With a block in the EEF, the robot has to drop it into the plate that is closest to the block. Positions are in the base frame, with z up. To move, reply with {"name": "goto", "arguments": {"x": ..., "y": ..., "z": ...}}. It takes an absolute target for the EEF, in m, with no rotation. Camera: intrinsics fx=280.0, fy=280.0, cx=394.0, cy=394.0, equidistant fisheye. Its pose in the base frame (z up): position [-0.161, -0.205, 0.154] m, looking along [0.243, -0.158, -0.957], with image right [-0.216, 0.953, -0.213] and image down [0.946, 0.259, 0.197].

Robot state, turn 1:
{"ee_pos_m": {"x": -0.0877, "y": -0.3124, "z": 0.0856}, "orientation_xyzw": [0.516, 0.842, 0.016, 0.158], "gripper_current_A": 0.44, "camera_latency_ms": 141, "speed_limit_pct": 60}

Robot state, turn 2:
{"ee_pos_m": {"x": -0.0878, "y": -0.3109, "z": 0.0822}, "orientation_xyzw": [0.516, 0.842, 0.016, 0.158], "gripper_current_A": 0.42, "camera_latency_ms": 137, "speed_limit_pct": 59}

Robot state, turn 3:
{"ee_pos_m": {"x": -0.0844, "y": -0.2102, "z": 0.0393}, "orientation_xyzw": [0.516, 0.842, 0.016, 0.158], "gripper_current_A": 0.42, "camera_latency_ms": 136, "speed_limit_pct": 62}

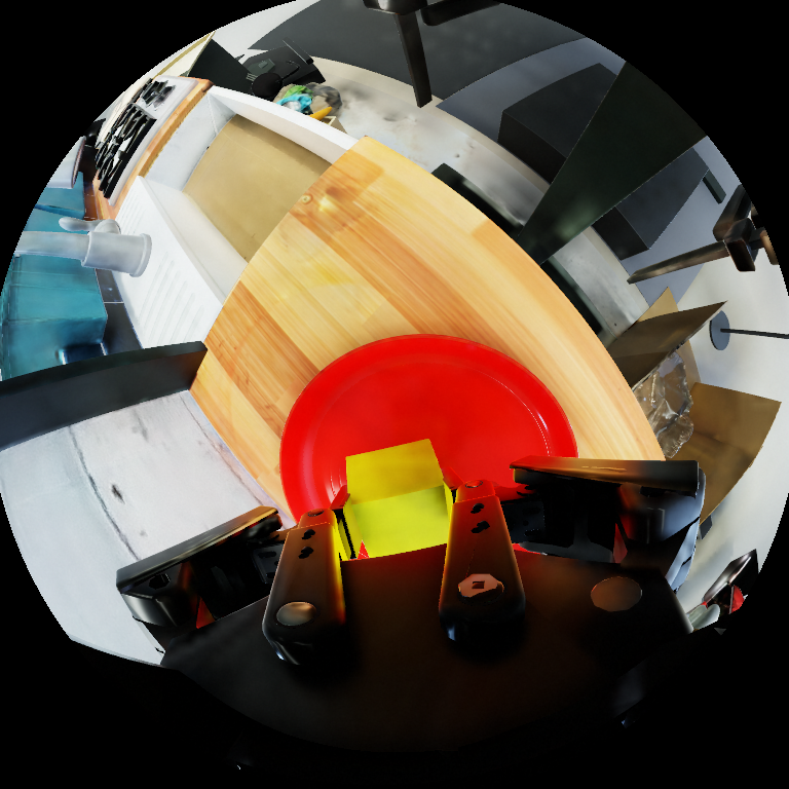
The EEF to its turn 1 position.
{"name": "goto", "arguments": {"x": -0.0877, "y": -0.3124, "z": 0.0856}}
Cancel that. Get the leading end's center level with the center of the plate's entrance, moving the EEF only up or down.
{"name": "goto", "arguments": {"x": -0.0844, "y": -0.2102, "z": 0.0258}}
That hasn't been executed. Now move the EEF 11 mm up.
{"name": "goto", "arguments": {"x": -0.0844, "y": -0.2102, "z": 0.0503}}
